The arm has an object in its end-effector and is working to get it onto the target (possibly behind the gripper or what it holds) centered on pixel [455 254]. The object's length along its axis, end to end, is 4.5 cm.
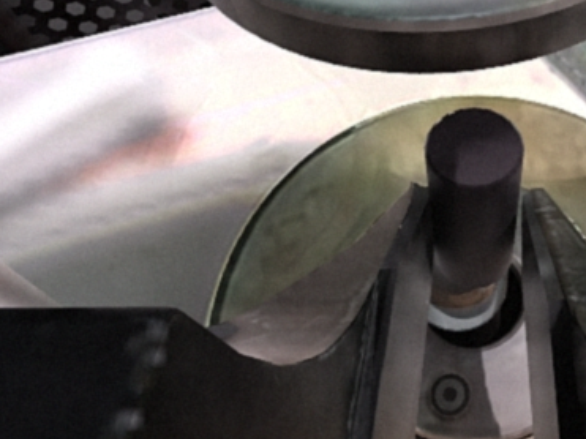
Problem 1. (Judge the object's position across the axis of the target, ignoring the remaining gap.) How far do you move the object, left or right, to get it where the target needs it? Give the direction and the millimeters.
4 mm left
